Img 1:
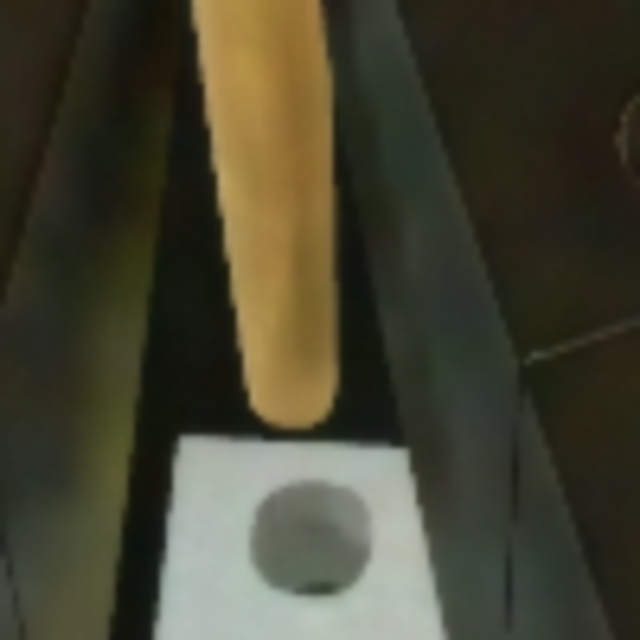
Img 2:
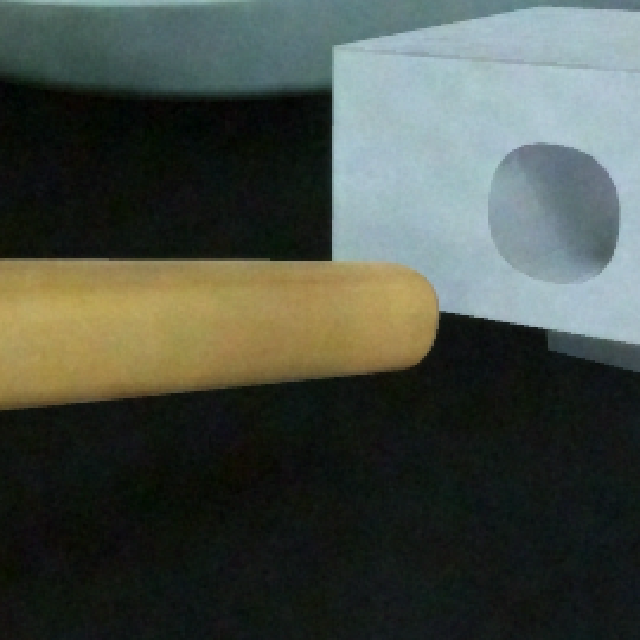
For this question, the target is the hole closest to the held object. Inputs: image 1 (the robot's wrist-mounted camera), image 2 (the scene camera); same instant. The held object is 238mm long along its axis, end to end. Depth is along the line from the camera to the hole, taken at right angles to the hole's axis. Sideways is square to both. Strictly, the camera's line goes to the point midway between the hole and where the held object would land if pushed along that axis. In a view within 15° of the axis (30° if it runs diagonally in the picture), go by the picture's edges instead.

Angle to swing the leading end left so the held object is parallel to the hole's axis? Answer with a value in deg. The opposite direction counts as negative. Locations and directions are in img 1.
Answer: -1
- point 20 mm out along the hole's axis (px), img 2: (418, 266)
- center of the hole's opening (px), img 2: (552, 213)
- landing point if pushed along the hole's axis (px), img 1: (308, 510)
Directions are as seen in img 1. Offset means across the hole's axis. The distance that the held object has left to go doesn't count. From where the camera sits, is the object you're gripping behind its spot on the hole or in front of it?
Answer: Behind
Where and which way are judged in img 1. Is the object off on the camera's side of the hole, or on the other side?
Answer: the other side
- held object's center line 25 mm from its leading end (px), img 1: (285, 297)
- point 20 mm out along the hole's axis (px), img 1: (299, 436)
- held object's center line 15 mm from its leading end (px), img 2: (262, 321)
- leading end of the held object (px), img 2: (400, 314)
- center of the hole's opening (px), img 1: (312, 538)
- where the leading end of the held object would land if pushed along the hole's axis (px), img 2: (558, 247)
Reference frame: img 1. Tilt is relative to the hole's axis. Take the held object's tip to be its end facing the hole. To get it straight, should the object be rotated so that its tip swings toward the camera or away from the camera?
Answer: Toward the camera
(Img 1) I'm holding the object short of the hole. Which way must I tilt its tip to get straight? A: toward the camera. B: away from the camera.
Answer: A
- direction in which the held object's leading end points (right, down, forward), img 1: [-0.03, 0.36, 0.93]
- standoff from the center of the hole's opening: 23.3 mm
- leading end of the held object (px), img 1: (292, 390)
